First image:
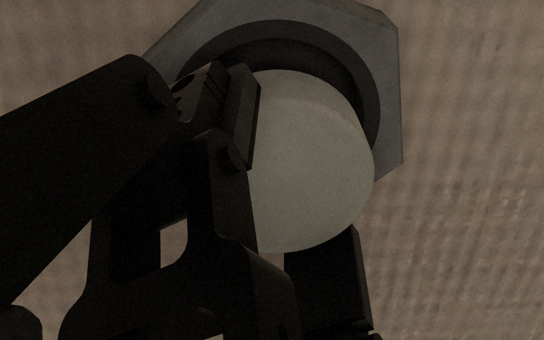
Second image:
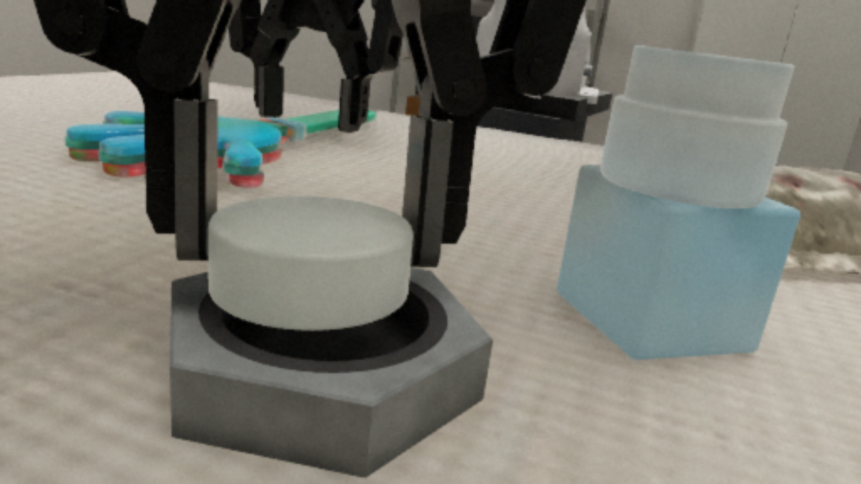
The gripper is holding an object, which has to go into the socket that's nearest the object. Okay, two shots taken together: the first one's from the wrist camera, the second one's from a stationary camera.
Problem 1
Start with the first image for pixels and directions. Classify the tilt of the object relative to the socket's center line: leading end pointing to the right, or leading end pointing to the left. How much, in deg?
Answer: 0.9 degrees right
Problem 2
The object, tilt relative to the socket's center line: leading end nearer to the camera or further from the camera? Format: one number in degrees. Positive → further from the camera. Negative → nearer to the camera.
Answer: -1.5
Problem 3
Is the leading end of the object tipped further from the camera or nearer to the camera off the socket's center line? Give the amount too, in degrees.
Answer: 1.5 degrees nearer
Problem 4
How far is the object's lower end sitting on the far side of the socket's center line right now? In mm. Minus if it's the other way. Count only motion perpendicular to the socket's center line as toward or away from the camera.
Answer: 5.0
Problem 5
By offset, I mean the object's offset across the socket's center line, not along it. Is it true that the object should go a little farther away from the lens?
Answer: No
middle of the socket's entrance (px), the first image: [274, 126]
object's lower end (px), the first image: [276, 149]
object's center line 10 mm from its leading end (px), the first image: [278, 168]
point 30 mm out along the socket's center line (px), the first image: [283, 184]
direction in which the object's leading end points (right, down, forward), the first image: [-0.05, -0.57, 0.82]
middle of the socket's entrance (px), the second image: [327, 307]
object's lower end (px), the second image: [311, 287]
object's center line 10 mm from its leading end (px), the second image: [312, 251]
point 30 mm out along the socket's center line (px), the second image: [335, 197]
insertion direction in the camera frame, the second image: [-0.12, 0.94, 0.33]
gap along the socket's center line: 4.5 mm
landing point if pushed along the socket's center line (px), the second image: [310, 303]
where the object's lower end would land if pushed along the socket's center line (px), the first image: [275, 141]
